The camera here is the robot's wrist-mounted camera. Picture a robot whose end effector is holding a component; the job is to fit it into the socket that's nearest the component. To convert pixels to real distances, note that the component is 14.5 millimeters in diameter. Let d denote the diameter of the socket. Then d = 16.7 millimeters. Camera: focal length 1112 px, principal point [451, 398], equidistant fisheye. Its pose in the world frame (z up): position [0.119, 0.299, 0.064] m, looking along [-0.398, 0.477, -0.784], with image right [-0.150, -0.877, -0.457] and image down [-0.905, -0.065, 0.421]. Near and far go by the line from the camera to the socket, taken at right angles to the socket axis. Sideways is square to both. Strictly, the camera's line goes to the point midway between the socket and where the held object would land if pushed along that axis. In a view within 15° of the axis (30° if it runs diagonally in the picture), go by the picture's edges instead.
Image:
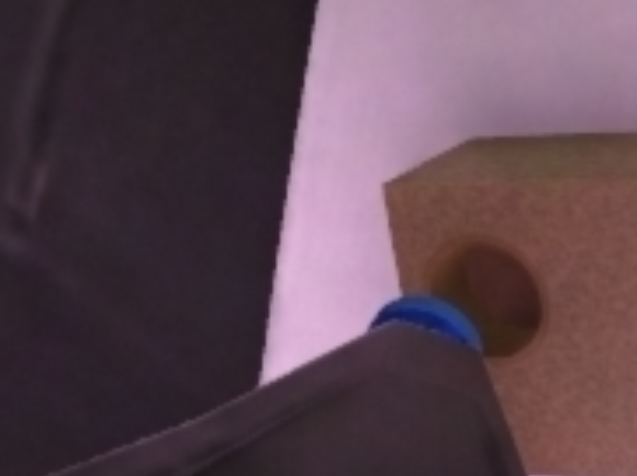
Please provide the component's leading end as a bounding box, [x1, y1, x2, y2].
[371, 293, 483, 393]

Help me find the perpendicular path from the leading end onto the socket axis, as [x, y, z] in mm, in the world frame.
[0.0, -0.5, 0.0]

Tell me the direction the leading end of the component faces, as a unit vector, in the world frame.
[0.15, 0.17, -0.97]

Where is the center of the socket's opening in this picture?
[484, 301]

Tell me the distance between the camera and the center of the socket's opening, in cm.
15.0 cm

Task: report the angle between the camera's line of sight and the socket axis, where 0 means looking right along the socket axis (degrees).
34°

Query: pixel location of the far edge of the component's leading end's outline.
[390, 374]

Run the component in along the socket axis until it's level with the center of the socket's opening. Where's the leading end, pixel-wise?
[481, 300]

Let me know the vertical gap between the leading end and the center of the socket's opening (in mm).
15.5 mm

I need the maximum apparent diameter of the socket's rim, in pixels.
124 px

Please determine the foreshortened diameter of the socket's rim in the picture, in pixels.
103 px

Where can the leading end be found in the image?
[426, 344]

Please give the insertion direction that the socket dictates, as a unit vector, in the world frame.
[0.00, 0.00, -1.00]

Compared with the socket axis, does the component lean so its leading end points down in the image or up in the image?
up

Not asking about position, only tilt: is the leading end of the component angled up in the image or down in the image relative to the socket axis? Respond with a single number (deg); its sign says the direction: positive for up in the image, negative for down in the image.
+13

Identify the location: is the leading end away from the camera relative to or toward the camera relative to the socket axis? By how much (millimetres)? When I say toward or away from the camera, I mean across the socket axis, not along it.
away, 0.4 mm

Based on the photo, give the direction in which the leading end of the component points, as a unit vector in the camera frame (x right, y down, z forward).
[0.27, -0.56, 0.79]
